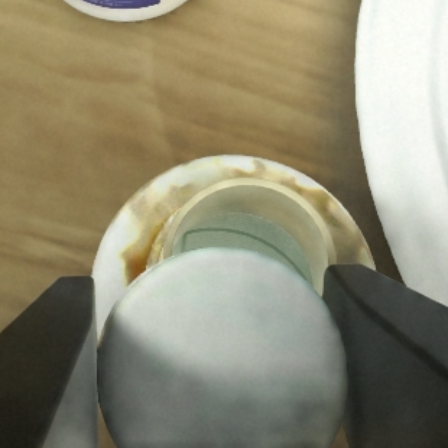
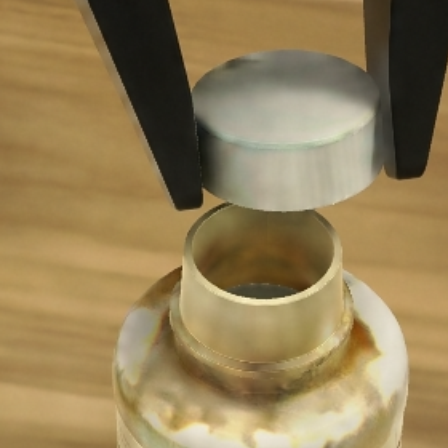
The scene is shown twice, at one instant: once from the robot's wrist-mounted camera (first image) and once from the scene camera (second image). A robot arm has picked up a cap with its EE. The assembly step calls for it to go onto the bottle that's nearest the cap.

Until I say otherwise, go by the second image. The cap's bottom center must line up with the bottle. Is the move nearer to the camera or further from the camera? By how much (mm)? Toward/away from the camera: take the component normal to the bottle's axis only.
14 mm nearer

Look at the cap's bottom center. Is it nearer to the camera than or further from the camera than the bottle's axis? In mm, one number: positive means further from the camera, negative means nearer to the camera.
14

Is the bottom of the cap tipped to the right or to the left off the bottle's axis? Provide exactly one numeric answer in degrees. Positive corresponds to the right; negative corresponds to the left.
3

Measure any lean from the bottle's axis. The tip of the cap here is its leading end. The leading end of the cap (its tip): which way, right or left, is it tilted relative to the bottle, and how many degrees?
Right, 3°

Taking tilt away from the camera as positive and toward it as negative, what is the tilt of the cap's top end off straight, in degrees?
+9°
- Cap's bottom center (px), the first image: [213, 369]
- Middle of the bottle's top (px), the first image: [249, 260]
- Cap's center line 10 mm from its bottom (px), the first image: [222, 375]
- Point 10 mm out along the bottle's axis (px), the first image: [258, 240]
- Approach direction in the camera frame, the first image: [0.01, 0.38, 0.93]
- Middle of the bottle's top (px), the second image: [262, 248]
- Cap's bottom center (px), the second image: [286, 160]
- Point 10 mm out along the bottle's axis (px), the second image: [264, 194]
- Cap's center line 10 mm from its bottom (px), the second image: [284, 99]
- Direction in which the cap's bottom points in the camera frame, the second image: [0.07, 0.83, 0.55]
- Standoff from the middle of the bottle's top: 4 mm
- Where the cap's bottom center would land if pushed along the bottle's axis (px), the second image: [285, 180]
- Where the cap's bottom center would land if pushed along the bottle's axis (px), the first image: [211, 372]

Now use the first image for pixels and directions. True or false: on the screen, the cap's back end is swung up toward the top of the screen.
False

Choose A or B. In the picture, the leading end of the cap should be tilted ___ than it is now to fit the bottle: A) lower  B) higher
A
